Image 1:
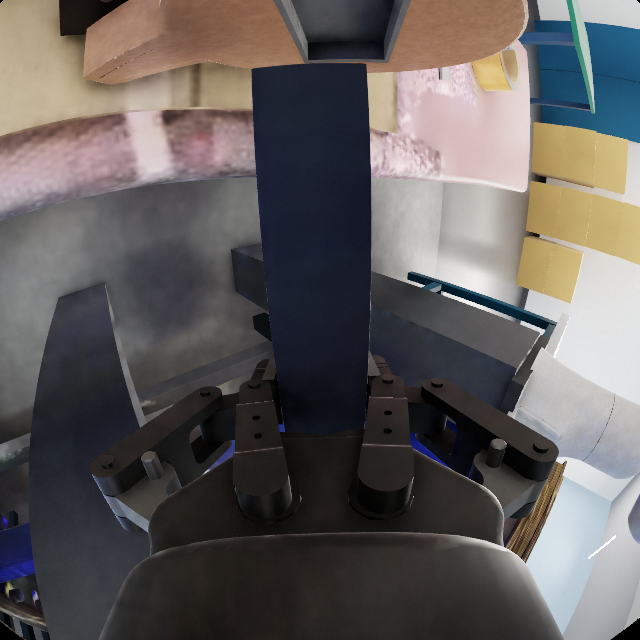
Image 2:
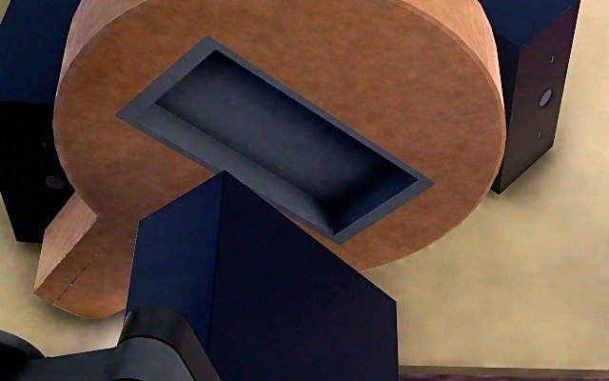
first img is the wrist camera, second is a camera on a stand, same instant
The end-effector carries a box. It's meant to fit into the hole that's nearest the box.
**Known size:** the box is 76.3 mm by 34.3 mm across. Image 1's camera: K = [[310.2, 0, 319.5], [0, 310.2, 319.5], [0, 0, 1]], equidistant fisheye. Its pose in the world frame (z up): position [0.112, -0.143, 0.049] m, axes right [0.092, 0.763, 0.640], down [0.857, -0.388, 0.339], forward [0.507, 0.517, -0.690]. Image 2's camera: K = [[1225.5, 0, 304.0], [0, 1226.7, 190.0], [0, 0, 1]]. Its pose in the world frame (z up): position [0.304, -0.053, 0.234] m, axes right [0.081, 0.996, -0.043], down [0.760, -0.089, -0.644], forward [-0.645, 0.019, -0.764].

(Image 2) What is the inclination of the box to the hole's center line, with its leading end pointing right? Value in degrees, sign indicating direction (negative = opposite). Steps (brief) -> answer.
Leading end at (271, 262)
30 mm back along its center line: (267, 346)
If it were straight, that would be at (268, 348)
The difference has a component of 1.4 px left
At about 3.58 px/mm, that's 1.4 / 3.58 = 0.4 mm
Its rear end leans asin(0.4 / 30) = 1° that way, so its leading end points right
=> 1

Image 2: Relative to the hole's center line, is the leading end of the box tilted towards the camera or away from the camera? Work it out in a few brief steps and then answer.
Leading end at (271, 262)
30 mm back along its center line: (267, 346)
If it were straight, that would be at (268, 348)
The difference has a component of 2.3 px towards the camera
At about 1.96 px/mm, that's 2.3 / 1.96 = 1.2 mm
Its rear end leans asin(1.2 / 30) = 2° that way, so its leading end points away from the camera
=> Away

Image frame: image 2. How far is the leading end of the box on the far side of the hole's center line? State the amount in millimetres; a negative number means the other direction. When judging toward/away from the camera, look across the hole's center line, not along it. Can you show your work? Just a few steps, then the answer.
Image 2: leading end at (271, 262), hole at (279, 150)
Image 1: leading end at (309, 95), hole at (344, 26)
Let g be the gap along the axis, d the offset away from image 2's camera, and s the offset to the right in image 2
s ≈ -1.2 mm
In image 2 it looks 33.1 mm out along the axis: 0.74 g + 0.67 d = 33.1
In image 1 it looks -15.0 mm across the axis (right is positive): -0.76 d + 0.65 s = -15.0
Solving: g = 27.8 mm, d = 18.7 mm
=> 18.7

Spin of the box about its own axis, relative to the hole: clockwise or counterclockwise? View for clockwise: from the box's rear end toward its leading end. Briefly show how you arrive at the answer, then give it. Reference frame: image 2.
Across its leading end, its midline runs from (229, 285) to (316, 238)
Matched to the hole, that would run from (234, 288) to (311, 235)
So it's rolled about 7° clockwise
=> Clockwise

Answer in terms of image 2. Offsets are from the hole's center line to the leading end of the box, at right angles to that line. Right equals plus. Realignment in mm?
1.2 mm

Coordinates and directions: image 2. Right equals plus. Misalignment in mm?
-1.2 mm
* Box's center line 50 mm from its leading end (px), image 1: (314, 209)
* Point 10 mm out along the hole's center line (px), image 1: (345, 47)
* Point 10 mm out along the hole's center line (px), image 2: (278, 175)
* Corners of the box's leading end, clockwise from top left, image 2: (137, 221), (224, 168), (397, 301), (311, 342)
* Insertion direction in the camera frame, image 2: [0.01, -0.76, 0.64]
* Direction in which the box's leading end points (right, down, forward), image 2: [0.02, -0.74, 0.67]
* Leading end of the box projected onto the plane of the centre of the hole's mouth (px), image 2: (274, 190)
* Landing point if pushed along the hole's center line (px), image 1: (308, 38)
